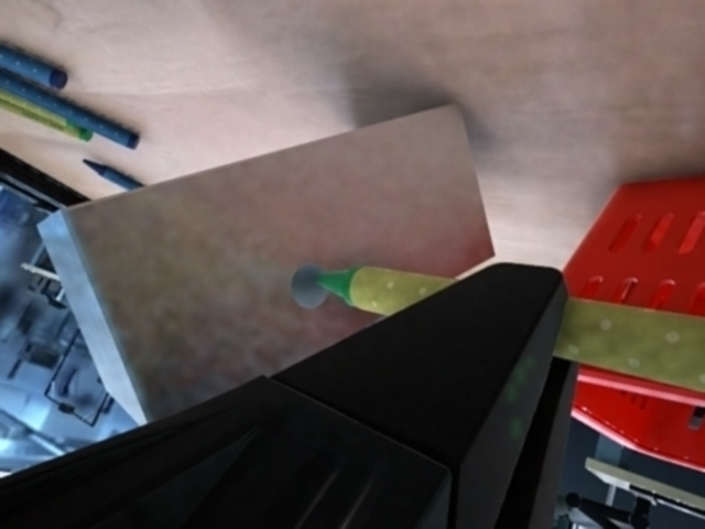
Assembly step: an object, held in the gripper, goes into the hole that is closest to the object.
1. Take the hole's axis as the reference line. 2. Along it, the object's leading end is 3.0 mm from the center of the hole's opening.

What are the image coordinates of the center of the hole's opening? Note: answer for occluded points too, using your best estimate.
(310, 285)
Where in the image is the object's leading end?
(318, 278)
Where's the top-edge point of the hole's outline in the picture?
(312, 263)
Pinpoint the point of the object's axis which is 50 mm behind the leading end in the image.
(550, 324)
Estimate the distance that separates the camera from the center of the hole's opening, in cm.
11.0 cm
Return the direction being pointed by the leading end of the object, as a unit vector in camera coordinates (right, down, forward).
[-0.67, -0.10, 0.74]
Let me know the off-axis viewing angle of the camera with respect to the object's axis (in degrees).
39 degrees
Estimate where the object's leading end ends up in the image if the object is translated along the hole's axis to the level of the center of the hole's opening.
(311, 278)
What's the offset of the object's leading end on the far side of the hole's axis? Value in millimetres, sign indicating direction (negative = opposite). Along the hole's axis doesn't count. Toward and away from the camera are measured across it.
0.0
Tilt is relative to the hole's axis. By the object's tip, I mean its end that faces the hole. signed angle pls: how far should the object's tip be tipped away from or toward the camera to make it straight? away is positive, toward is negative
+7°
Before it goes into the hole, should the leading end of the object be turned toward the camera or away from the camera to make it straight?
away
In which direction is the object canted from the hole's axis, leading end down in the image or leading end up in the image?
Up
